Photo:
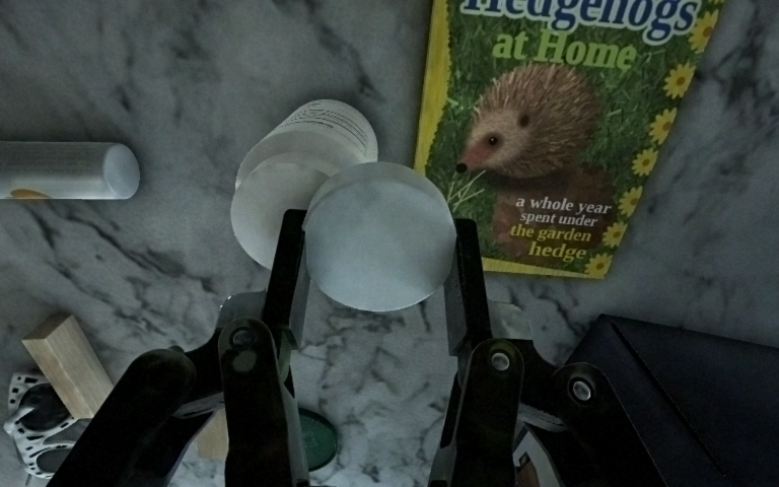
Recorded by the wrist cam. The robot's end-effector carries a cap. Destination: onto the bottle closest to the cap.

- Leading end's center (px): [379, 231]
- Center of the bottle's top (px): [294, 224]
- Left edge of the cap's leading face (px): [307, 213]
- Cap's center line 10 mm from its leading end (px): [378, 247]
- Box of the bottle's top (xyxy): [230, 162, 357, 277]
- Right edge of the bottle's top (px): [356, 239]
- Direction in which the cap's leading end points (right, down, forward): [-0.01, -0.52, 0.85]
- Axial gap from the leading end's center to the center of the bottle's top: 1 mm
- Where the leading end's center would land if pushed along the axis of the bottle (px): [379, 229]
